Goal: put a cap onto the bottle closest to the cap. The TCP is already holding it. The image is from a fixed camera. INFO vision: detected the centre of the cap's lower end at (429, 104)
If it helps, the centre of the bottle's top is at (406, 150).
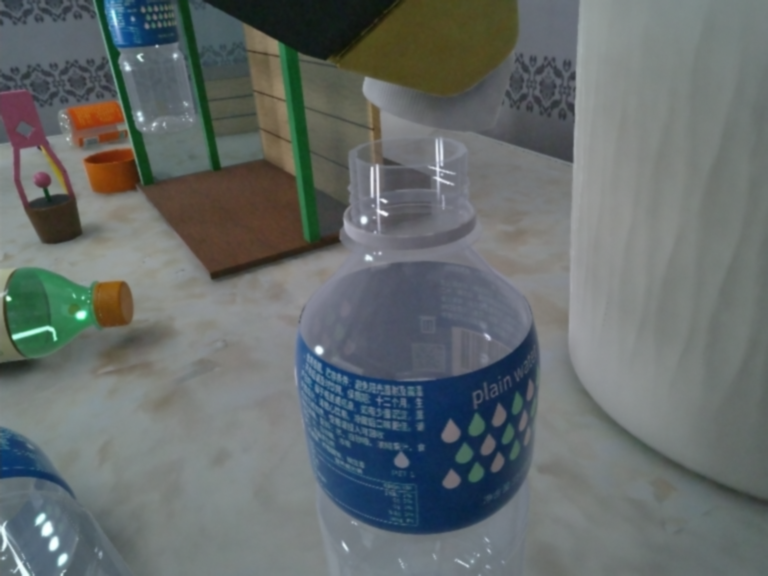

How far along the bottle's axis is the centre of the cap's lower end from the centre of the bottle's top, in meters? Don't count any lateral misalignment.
0.0080 m
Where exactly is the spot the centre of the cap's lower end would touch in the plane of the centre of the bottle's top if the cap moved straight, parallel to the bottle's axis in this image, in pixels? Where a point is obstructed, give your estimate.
(430, 139)
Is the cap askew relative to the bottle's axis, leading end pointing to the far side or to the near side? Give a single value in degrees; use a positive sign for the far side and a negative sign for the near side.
6
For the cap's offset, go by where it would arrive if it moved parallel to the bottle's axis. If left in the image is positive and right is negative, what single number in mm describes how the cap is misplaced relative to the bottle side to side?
-5.4 mm
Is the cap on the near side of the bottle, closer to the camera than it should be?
No
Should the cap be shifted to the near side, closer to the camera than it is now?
Yes
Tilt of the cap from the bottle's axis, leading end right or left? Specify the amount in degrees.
left, 16°
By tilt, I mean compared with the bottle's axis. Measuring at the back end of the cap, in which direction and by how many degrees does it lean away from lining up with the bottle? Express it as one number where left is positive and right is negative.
-16°
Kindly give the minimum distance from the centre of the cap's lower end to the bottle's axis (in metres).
0.0099 m
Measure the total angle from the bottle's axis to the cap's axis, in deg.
17°
